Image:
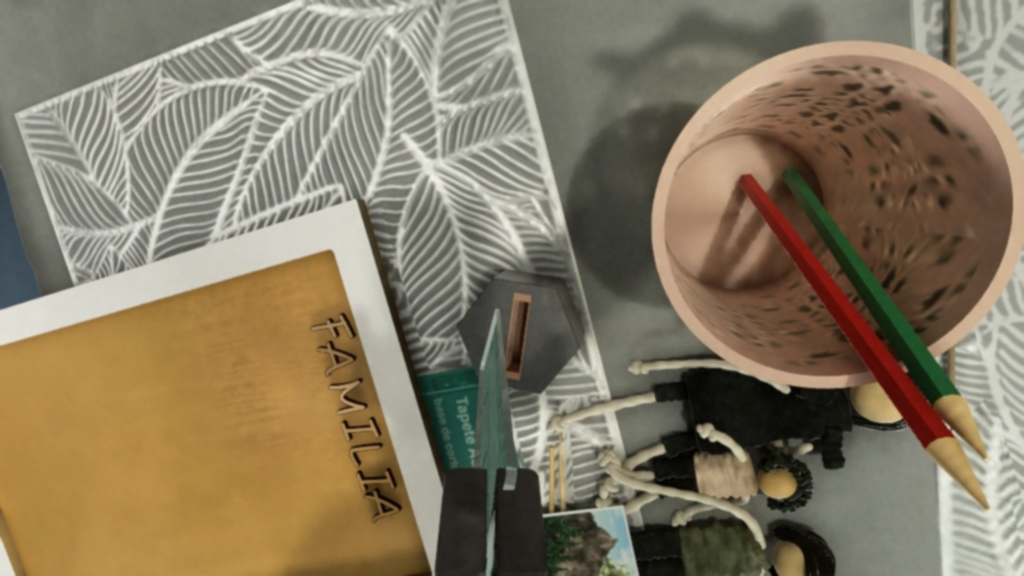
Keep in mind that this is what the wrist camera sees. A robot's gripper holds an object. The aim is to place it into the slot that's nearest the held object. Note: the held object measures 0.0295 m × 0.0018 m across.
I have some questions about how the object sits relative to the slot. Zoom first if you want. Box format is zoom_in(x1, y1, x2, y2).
zoom_in(370, 240, 610, 480)
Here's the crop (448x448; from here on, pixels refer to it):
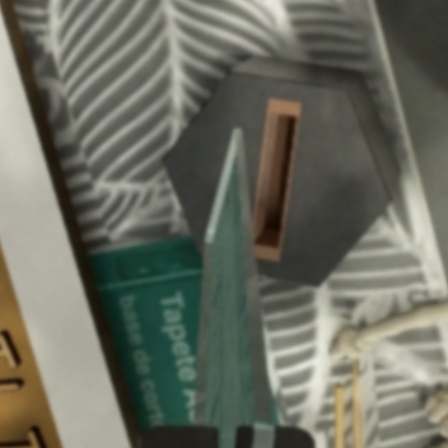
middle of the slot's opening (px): [274, 180]
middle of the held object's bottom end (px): [223, 184]
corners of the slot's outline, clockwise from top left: [270, 111], [296, 116], [278, 248], [252, 243]
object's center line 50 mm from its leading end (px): [223, 238]
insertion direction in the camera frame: [0.19, -0.15, 0.97]
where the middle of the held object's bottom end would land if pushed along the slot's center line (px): [227, 179]
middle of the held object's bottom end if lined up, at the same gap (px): [270, 185]

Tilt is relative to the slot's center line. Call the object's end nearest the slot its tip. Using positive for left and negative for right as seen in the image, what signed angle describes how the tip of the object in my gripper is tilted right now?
13°

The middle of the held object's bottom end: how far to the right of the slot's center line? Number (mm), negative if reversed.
-12.0

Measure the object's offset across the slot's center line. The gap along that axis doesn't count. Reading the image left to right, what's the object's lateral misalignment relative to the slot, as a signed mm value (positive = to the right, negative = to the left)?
-12.0 mm

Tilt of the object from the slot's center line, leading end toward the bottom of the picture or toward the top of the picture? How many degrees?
down, 1 degree

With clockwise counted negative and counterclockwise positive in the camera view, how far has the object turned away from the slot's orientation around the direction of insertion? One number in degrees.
-7°
